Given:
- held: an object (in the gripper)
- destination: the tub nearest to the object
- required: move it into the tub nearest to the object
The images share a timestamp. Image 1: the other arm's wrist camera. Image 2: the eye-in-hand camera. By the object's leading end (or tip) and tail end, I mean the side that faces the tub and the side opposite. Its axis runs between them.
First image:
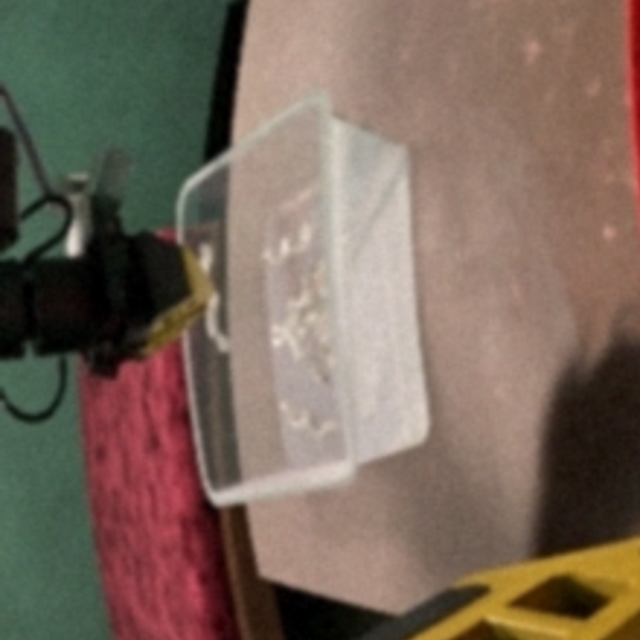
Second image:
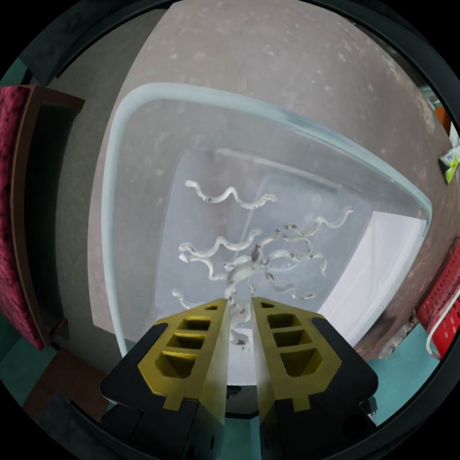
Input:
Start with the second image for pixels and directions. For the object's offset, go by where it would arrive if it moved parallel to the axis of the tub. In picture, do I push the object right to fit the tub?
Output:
Yes
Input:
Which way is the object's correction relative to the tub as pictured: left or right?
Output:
Right
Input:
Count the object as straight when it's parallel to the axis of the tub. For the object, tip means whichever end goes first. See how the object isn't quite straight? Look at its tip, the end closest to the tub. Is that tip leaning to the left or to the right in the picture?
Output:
Right
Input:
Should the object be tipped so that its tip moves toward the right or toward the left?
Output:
Its tip should move toward the left.
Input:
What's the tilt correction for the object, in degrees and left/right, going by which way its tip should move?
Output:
4° left
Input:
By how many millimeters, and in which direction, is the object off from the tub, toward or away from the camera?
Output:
32 mm toward the camera
